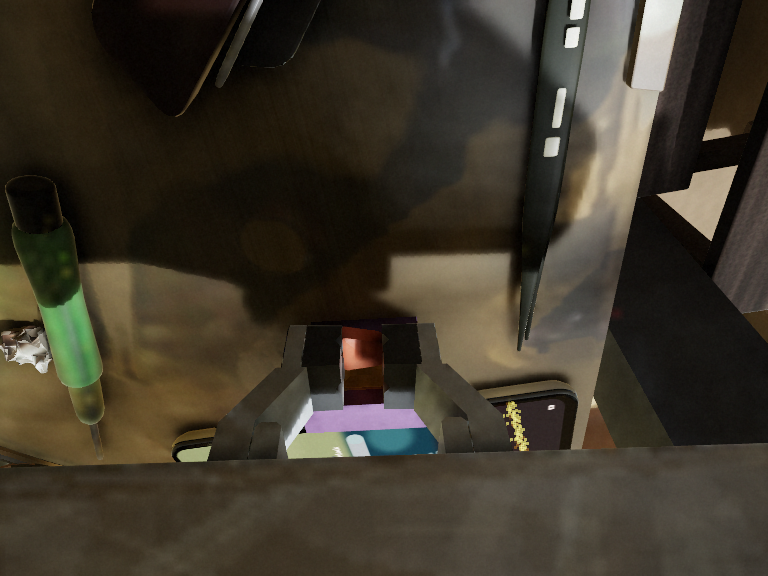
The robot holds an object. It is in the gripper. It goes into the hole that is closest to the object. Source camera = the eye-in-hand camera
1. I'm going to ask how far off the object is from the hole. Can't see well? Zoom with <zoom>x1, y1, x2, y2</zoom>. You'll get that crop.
<zoom>300, 290, 430, 420</zoom>
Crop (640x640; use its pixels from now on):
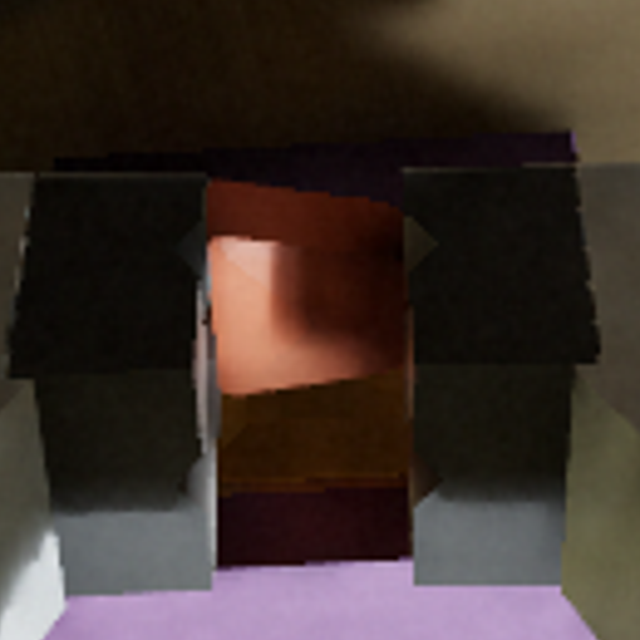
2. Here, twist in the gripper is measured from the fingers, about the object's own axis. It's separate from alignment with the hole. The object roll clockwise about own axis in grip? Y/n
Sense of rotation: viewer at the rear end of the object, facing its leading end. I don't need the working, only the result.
no
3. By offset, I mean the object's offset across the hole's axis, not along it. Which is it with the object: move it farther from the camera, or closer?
Move it closer to the camera, 1.9 mm.
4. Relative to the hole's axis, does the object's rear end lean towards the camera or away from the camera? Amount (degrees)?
away, 0.7°
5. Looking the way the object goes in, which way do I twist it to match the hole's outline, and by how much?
Clockwise, 6.9°
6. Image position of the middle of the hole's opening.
(346, 401)
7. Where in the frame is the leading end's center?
(312, 355)
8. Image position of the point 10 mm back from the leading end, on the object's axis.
(297, 242)
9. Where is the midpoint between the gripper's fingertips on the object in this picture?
(309, 234)
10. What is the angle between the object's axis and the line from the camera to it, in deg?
40.5°
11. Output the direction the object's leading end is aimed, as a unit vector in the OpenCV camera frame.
[0.06, 0.75, 0.65]
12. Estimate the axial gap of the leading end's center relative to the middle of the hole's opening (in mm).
2.3 mm
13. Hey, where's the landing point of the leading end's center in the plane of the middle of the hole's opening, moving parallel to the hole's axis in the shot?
(315, 379)
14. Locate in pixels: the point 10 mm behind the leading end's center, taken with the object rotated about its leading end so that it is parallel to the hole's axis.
(299, 244)
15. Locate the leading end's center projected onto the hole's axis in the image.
(344, 377)
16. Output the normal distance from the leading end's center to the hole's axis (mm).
2.6 mm
